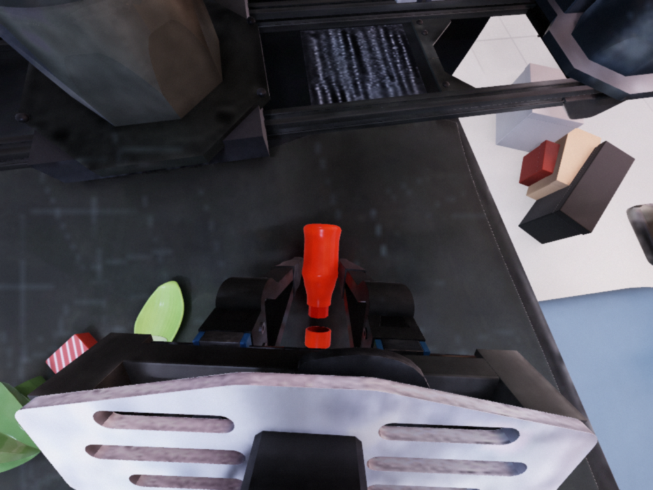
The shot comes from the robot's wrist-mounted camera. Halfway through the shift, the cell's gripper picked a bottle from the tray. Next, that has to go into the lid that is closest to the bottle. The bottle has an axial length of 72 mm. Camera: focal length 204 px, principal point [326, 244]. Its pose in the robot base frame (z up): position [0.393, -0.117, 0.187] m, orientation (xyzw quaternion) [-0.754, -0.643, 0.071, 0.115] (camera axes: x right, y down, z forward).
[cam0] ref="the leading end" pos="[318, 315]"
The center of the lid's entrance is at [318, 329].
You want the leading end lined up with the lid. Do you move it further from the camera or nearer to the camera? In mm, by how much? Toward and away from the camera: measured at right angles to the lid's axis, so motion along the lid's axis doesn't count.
Unclear from this view: probably between 2.0 mm nearer and 11.0 mm further. I'd look again from closer, or from another side.
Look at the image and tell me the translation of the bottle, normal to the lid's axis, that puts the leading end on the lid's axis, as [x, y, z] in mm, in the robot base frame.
[0.0, 0.8, -1.5]
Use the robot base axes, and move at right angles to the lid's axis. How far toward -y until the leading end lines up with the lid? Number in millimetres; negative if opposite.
-0.8
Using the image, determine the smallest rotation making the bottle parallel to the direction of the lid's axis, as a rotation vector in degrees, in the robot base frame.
[-2, -7, -1]
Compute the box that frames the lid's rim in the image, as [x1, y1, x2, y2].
[307, 326, 329, 332]
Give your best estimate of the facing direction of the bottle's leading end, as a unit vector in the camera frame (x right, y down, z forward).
[-0.05, 1.00, -0.02]
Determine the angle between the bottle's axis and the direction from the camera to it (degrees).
72°
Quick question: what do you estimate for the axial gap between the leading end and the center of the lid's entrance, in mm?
10.9 mm
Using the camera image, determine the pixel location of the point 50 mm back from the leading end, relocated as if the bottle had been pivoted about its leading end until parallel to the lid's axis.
[321, 252]
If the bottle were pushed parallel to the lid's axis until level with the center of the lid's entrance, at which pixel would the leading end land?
[317, 329]
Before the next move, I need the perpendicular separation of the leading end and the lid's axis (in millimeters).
1.7 mm
